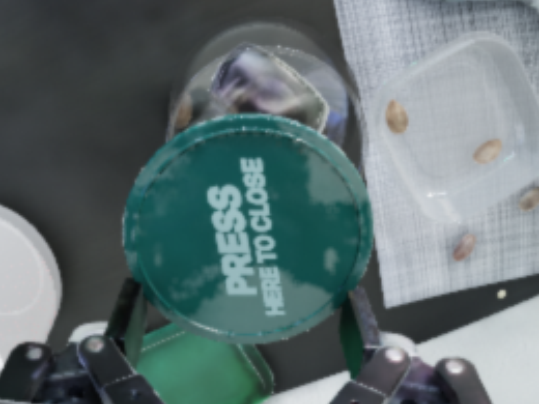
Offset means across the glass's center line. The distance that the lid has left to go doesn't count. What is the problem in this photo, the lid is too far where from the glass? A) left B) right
A

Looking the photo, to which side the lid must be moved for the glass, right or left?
Right

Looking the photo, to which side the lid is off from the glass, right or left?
Left

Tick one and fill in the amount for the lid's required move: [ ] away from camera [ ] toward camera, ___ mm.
Toward camera, 29.5 mm

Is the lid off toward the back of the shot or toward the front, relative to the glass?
Toward the back

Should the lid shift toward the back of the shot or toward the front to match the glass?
Toward the front
